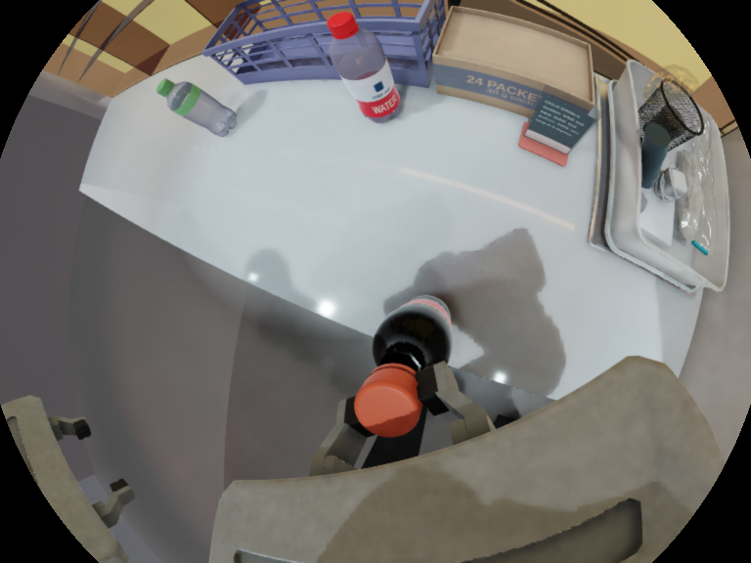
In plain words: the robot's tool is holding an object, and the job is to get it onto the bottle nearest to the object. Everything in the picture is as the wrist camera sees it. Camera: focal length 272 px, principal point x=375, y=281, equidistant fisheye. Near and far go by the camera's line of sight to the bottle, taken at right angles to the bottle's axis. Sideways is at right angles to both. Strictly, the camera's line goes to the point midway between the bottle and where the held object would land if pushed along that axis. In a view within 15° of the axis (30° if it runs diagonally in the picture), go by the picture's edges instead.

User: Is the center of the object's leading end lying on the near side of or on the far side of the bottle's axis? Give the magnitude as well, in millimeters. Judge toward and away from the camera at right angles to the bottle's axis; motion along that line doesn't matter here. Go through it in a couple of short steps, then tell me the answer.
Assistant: Leading end at x=395, y=390, bottle at x=399, y=370
Gap along the axis ≈ 20.8 mm
Pushed straight on, it lands at x=402, y=376
Its miss has a component of 4.2 px to the far side
Scale that way ≈ 1.62 px/mm
Offset = 4.2 / 1.62 = 2.6 mm
Final answer: far side, 2.6 mm

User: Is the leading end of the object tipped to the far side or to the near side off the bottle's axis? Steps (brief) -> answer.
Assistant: Leading end at x=395, y=390
20 mm back along its center line: x=385, y=410
If it were straight, that would be at x=386, y=408
The difference has a component of 2.4 px to the far side
At about 1.97 px/mm, that's 2.4 / 1.97 = 1.2 mm
Its tail end leans asin(1.2 / 20) = 3° that way, so its leading end points to the near side
Final answer: near side
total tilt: 4°
